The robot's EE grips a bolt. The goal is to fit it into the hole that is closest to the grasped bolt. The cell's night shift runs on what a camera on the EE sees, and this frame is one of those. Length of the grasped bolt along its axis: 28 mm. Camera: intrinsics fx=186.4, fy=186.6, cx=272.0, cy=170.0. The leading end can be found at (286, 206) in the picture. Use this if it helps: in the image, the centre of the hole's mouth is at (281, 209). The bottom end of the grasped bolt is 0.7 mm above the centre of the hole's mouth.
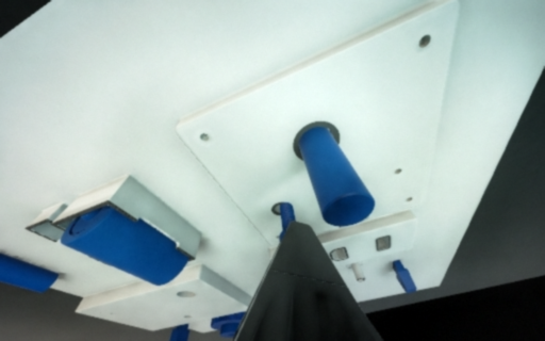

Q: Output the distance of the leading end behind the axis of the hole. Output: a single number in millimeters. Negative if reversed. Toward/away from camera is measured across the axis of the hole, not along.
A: -2.3
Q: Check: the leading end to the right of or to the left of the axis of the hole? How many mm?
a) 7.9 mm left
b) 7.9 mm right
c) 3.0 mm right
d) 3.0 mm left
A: c
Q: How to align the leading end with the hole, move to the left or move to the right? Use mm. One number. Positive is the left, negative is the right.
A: 3.0
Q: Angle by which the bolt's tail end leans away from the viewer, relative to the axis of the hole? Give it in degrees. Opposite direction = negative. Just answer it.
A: -3
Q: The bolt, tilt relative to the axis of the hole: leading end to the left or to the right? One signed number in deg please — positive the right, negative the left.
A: 0
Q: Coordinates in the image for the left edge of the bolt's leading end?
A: (279, 207)
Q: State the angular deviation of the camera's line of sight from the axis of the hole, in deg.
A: 51 deg
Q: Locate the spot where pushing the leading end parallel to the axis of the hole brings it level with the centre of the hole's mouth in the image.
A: (286, 206)
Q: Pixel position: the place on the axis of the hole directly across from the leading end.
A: (281, 209)
